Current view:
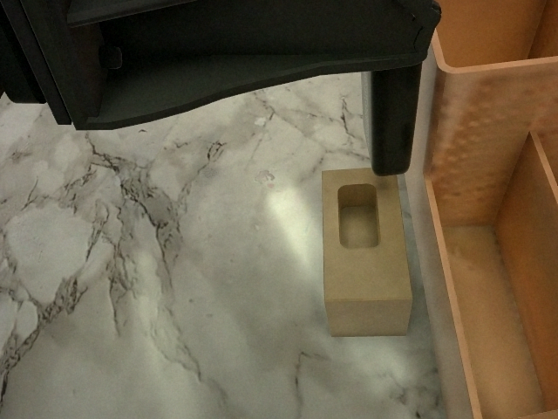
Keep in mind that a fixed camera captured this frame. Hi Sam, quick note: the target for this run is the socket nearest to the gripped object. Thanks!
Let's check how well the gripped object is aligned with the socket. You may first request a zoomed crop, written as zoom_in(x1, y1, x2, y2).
zoom_in(260, 40, 520, 300)
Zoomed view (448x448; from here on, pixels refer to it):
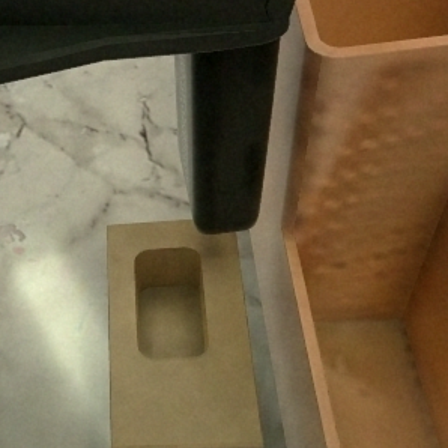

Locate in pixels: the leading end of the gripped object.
(216, 190)

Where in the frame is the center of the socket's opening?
(169, 300)

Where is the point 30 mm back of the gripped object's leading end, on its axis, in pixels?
(220, 72)

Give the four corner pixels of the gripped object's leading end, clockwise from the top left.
(177, 150), (236, 142), (259, 233), (196, 241)

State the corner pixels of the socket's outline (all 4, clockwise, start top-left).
(133, 250), (199, 245), (210, 356), (137, 359)

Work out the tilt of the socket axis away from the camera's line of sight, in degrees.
33°

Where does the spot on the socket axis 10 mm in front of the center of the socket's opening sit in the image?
(168, 273)

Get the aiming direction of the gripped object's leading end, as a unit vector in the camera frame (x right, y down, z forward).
[0.16, 0.56, 0.81]

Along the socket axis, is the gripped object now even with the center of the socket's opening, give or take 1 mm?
no

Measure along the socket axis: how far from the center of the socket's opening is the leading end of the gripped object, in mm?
17.4 mm

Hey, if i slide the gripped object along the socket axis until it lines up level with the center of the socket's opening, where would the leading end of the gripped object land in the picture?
(214, 242)

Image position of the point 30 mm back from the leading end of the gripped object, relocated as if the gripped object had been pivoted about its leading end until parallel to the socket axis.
(221, 74)

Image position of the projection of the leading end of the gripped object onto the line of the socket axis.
(168, 251)

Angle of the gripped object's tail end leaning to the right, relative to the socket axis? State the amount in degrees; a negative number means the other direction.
0

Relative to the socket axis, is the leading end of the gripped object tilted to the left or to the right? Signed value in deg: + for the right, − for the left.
0

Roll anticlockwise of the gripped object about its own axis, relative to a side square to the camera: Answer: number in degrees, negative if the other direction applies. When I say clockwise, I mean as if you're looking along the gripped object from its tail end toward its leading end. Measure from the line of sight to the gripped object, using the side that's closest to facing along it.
11

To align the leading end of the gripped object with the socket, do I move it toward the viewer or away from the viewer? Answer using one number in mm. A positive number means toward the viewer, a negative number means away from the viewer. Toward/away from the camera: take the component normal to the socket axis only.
15.0

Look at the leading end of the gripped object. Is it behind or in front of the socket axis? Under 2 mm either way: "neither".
behind

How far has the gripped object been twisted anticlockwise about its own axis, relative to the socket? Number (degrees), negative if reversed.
5

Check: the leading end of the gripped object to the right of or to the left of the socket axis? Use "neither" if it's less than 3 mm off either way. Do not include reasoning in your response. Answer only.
right
